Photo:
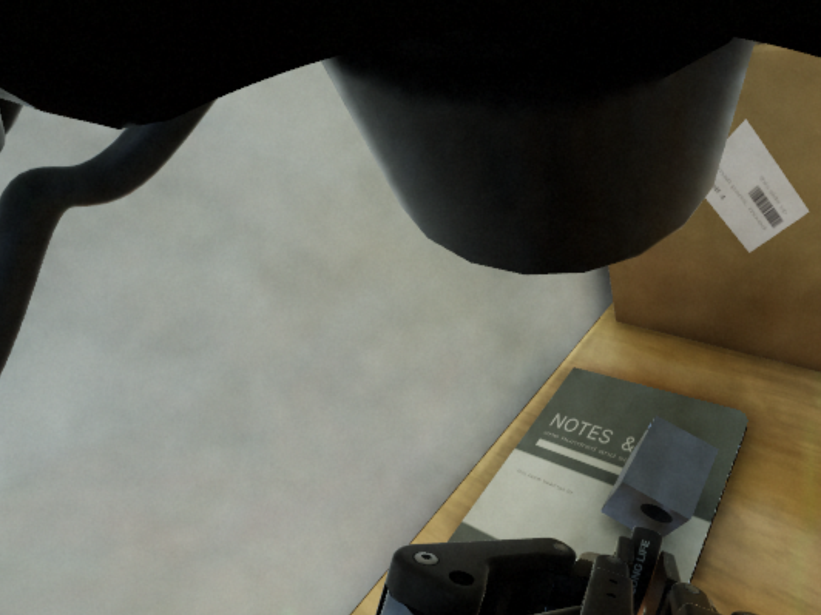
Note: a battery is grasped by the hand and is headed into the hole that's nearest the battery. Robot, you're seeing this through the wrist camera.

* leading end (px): (648, 531)
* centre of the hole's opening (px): (656, 513)
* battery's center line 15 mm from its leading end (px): (639, 564)
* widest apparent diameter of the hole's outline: 35 px
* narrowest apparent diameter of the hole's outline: 13 px
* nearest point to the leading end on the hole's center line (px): (650, 526)
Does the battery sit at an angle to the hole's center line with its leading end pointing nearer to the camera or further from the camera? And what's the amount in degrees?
10° nearer
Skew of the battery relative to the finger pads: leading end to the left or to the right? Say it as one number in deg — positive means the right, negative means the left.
-1
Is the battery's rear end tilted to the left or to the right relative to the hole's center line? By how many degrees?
8° right
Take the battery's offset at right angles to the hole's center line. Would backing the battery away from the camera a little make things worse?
Yes
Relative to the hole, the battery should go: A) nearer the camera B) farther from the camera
A
